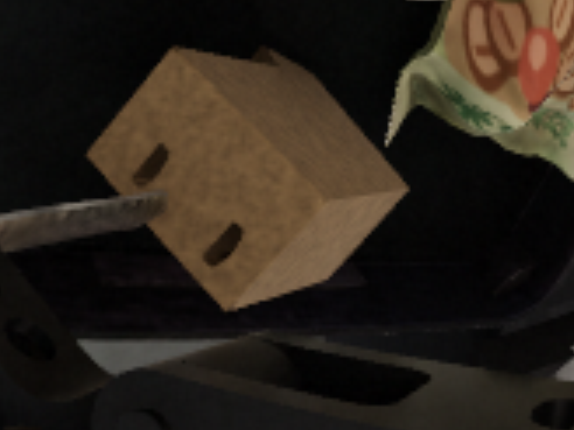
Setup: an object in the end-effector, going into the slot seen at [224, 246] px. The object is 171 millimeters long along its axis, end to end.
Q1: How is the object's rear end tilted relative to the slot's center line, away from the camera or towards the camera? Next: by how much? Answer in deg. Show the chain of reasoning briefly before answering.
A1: Leading end at (162, 208)
30 mm back along its center line: (82, 223)
If it were straight, that would be at (75, 214)
The difference has a component of 5.4 px towards the camera
At about 4.63 px/mm, that's 5.4 / 4.63 = 1.2 mm
Its rear end leans asin(1.2 / 30) = 2° that way, so its leading end points away from the camera
So: Towards, 2°
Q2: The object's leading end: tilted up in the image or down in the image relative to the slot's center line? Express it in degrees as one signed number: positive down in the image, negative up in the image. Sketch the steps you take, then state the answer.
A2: Leading end at (162, 208)
30 mm back along its center line: (82, 223)
If it were straight, that would be at (75, 214)
The difference has a component of 10.0 px down in the image
At about 5.59 px/mm, that's 10.0 / 5.59 = 1.8 mm
Its rear end leans asin(1.8 / 30) = 3° that way, so its leading end points up in the image
So: -3
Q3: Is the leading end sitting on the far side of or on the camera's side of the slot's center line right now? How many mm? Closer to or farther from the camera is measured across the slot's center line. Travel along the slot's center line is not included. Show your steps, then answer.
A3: Leading end at (162, 208), slot at (224, 246)
Gap along the axis ≈ 21.3 mm
Pushed straight in, it lands at (210, 203)
Its miss has a component of 7.4 px away from the camera
Scale that way ≈ 4.04 px/mm
Offset = 7.4 / 4.04 = 1.8 mm
So: Far side, 1.8 mm
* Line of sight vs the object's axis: 28°
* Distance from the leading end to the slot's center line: 10.1 mm
